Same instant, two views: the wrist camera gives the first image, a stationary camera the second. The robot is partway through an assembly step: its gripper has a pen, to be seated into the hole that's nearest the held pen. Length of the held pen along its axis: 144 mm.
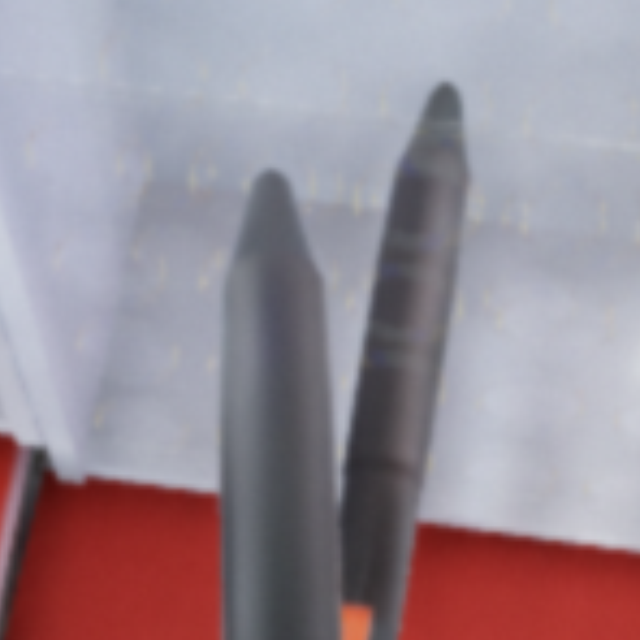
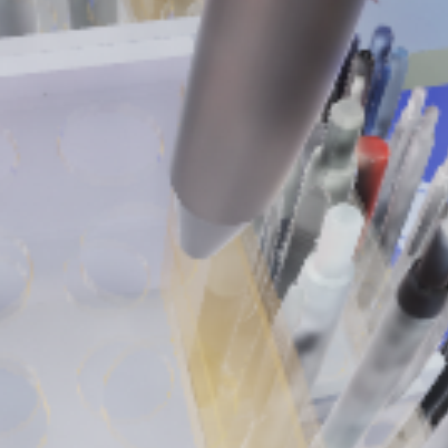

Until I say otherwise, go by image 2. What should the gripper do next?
Swing the pen's tail end 5° left and 9° away from the camera, pivoting on its leading end. Move the pen 5.9 mm left. Then push it straight in.
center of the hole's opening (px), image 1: [250, 190]
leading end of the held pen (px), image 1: [270, 177]
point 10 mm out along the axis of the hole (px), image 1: [234, 272]
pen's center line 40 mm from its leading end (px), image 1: [279, 539]
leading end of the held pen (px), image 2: [196, 247]
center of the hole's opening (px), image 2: [138, 249]
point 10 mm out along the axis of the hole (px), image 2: [146, 184]
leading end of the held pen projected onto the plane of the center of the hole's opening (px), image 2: [193, 261]
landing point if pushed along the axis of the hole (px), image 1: [274, 156]

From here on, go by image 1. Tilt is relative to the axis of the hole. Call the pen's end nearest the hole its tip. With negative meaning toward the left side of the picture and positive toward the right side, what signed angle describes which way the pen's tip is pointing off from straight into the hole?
-10°

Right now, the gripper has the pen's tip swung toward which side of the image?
Left
